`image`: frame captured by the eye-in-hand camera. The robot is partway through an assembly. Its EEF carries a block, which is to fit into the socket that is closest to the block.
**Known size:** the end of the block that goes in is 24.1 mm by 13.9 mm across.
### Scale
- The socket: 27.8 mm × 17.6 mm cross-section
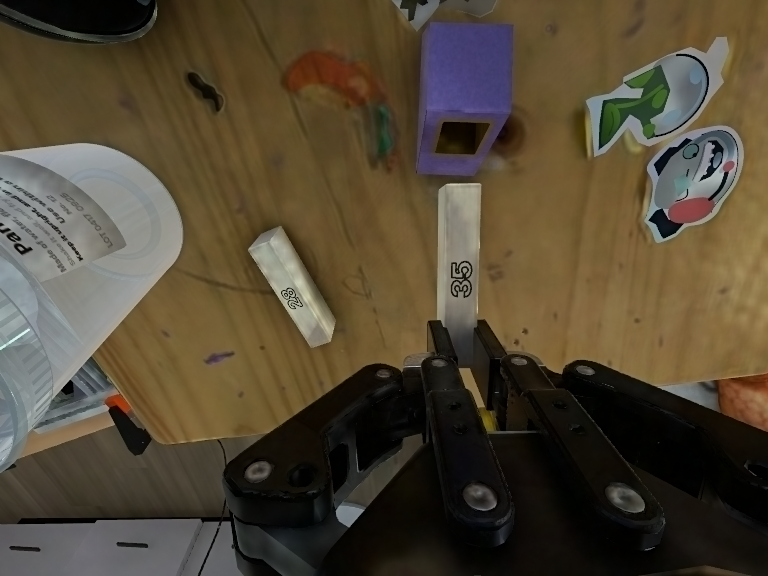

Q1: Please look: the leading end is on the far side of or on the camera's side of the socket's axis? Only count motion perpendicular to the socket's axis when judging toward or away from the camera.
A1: Far side
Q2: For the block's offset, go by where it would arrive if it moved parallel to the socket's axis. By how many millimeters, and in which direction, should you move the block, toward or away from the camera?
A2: 4.0 mm toward the camera
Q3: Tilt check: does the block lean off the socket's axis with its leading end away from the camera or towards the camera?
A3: Towards
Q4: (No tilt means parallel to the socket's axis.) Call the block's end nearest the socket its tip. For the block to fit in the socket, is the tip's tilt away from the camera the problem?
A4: No
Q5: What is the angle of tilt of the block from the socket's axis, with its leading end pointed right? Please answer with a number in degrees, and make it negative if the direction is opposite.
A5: -1
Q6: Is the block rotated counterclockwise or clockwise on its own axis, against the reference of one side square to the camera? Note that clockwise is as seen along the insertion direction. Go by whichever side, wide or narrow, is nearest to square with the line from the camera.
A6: Clockwise
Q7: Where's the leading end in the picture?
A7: (458, 186)
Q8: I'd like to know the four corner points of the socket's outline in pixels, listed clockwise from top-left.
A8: (443, 121), (490, 123), (474, 154), (434, 153)
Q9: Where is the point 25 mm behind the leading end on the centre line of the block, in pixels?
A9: (457, 246)
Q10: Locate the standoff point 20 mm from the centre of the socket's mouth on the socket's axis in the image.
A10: (458, 187)
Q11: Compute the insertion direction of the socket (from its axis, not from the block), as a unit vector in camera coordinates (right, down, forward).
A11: [0.05, -1.00, 0.07]
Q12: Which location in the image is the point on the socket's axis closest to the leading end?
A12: (458, 182)
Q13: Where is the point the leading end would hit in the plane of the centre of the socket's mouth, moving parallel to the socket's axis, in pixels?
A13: (459, 143)
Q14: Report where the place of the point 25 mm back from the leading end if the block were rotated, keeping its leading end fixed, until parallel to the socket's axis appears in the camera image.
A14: (456, 245)
